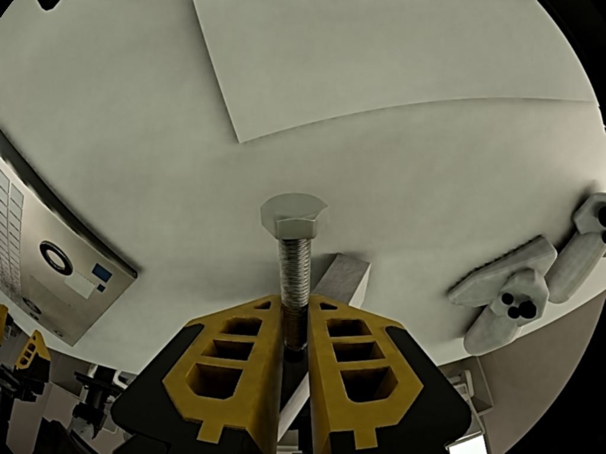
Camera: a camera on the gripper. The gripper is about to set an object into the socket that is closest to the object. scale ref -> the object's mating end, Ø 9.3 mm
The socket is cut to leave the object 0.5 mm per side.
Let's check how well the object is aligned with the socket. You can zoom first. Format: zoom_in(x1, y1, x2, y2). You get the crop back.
zoom_in(260, 280, 360, 380)
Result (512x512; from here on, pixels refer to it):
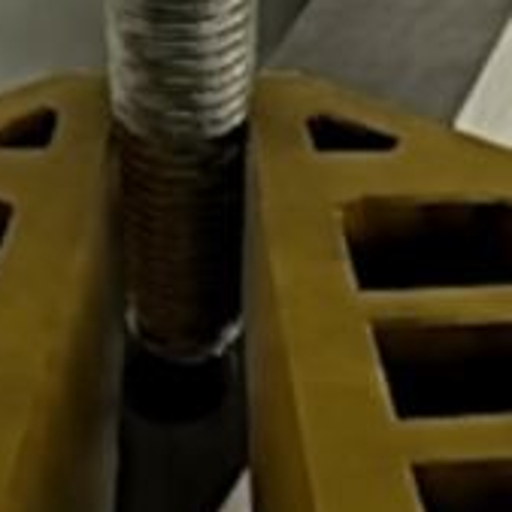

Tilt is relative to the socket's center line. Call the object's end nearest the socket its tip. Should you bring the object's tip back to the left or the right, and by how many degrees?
The right, 5.1°

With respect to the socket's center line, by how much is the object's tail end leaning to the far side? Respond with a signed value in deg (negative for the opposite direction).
7.1
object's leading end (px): (186, 321)
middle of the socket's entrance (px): (172, 366)
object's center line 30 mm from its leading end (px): (182, 59)
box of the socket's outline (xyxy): [109, 312, 236, 423]
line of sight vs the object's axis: 34.1°
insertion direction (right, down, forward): [0.06, 0.79, 0.61]
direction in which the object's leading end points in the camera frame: [-0.01, 0.87, 0.50]

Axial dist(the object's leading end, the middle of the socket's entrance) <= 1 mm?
no
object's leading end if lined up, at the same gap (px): (167, 343)
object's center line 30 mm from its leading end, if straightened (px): (149, 108)
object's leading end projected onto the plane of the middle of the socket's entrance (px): (190, 344)
